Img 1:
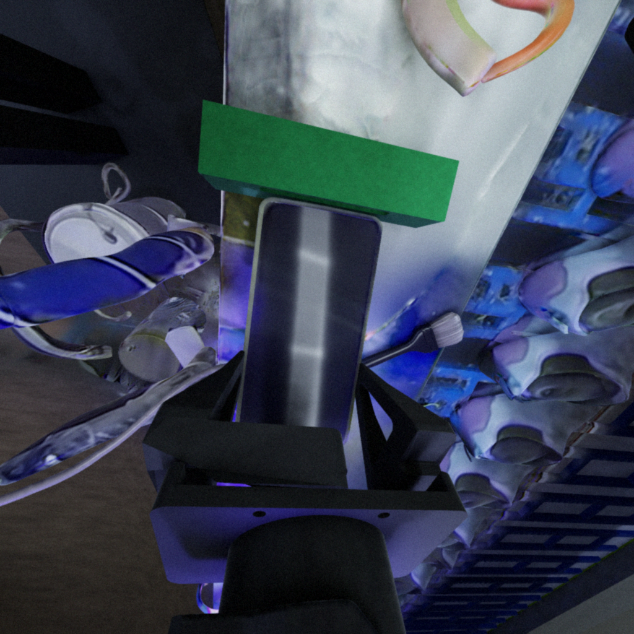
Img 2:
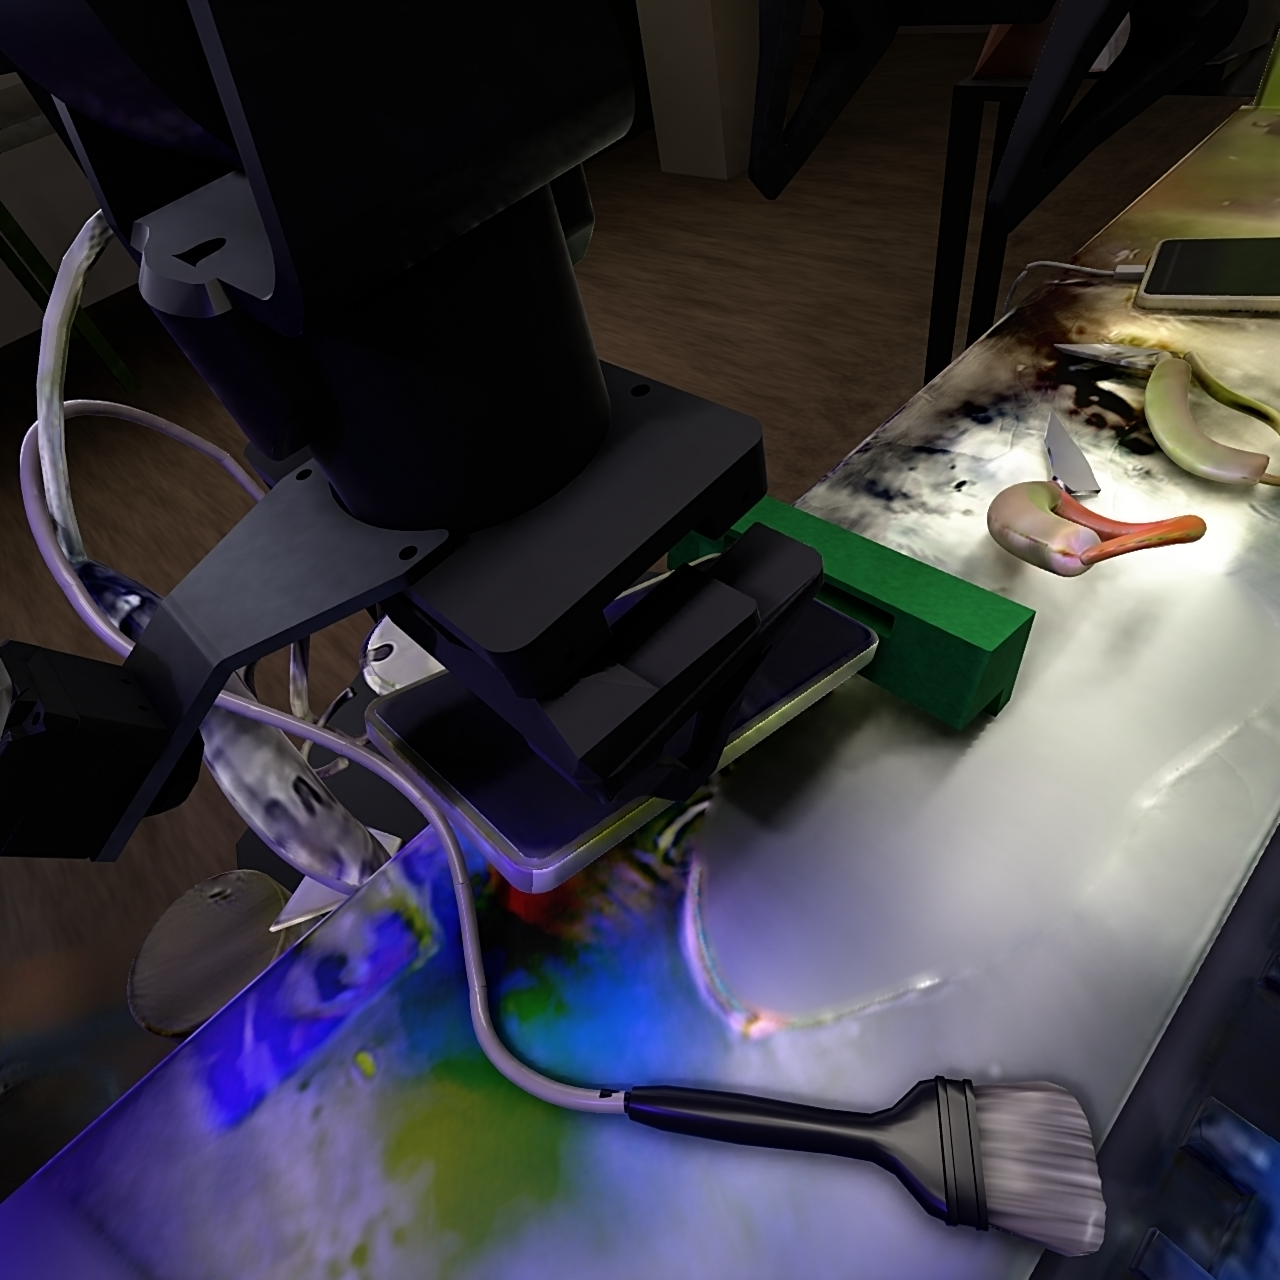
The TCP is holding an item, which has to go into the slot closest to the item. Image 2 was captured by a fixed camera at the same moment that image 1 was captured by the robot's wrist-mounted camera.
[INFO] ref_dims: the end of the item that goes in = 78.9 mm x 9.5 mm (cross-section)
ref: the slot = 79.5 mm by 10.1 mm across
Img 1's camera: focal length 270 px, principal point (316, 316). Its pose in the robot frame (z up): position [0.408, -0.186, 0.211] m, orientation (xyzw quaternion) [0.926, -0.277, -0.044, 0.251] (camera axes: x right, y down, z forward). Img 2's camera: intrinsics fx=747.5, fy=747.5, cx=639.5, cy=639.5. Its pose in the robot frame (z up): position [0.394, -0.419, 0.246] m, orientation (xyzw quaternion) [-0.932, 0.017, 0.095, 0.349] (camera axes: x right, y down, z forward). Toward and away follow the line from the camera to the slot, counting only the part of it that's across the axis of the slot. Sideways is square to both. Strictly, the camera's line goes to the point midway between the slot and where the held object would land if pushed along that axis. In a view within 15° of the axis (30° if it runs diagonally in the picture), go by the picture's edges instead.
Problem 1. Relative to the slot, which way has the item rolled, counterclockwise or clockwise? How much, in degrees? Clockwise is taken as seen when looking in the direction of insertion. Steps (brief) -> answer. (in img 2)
Across its leading end, its midline runs from (728, 561) to (874, 640)
Matched to the slot, that would run from (727, 563) to (875, 638)
So it's rolled about 1° clockwise
=> Clockwise, 1°
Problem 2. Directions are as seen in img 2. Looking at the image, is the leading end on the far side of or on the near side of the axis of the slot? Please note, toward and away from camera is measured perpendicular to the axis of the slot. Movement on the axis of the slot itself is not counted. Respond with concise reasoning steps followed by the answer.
Img 2: leading end at (796, 598), slot at (801, 582)
Img 1: leading end at (324, 207), slot at (325, 201)
Let g be the gap along the axis, d the offset away from img 2's camera, and s the offset downward in img 2
s ≈ 4.3 mm
In img 2 it looks 4.6 mm out along the axis: 0.68 g + 0.73 d - 0.01 s = 4.6
In img 1 it looks 3.2 mm out along the axis: 0.98 g + 0.14 d + 0.15 s = 3.2
Solving: g = 2.0 mm, d = 4.5 mm
=> Far side
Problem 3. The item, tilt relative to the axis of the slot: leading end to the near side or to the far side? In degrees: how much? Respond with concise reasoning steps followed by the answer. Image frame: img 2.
Leading end at (796, 598)
50 mm back along its center line: (713, 643)
If it were straight, that would be at (711, 650)
The difference has a component of 5.1 px to the near side
At about 1.81 px/mm, that's 5.1 / 1.81 = 2.8 mm
Its rear end leans asin(2.8 / 50) = 3° that way, so its leading end points to the far side
=> Far side, 3°
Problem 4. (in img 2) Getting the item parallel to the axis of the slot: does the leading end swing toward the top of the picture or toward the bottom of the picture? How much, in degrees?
Up, 2°
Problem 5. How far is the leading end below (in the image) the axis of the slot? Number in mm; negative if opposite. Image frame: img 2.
4.3
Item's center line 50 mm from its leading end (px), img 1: (313, 286)
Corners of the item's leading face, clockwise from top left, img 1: (268, 194), (379, 215), (374, 218), (268, 198)
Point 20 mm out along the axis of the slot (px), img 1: (320, 235)
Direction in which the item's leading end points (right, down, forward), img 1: [0.14, -0.98, -0.13]
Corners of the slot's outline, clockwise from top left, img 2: (724, 533), (895, 616), (889, 639), (722, 554)
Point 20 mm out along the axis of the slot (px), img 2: (769, 601)
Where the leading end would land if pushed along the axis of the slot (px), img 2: (799, 596)
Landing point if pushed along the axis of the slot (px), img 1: (324, 204)
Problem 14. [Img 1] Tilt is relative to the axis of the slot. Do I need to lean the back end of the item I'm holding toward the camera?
No.
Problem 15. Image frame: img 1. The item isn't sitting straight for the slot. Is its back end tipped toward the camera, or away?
Toward
